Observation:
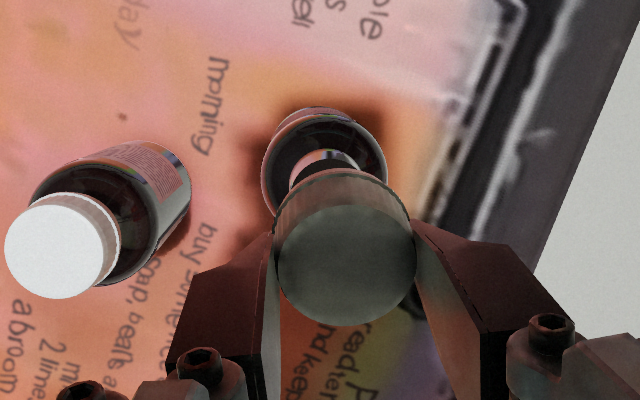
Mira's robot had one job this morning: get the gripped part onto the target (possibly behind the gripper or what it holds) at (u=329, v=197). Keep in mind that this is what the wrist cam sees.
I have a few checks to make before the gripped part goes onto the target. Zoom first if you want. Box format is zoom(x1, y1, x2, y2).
zoom(260, 120, 450, 310)
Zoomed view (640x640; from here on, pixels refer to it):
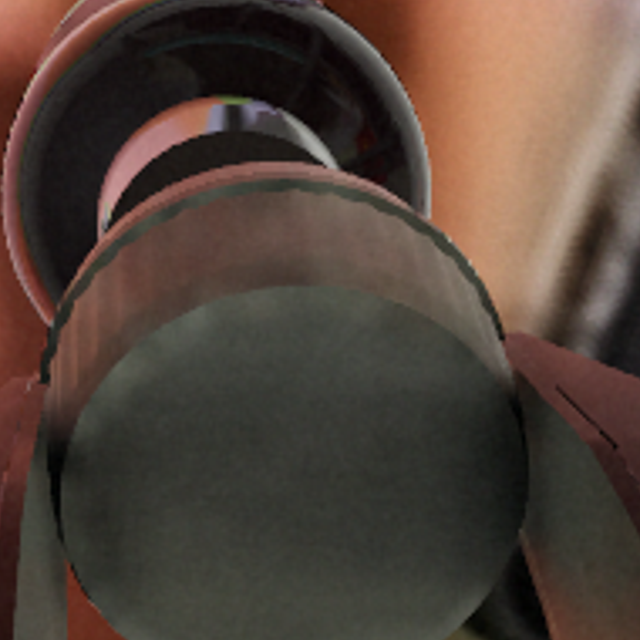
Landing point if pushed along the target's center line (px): (241, 267)
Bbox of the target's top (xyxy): [101, 130, 368, 392]
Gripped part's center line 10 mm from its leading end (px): (281, 429)
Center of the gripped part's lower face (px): (267, 359)
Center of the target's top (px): (234, 262)

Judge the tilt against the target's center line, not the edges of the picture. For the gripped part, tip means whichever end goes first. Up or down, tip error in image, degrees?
Up 12°
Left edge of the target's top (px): (100, 263)
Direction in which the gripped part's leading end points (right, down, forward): [-0.06, -0.40, 0.92]

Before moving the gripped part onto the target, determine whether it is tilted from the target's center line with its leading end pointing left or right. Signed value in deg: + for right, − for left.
-1

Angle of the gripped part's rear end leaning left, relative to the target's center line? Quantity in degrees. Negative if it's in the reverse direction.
-1
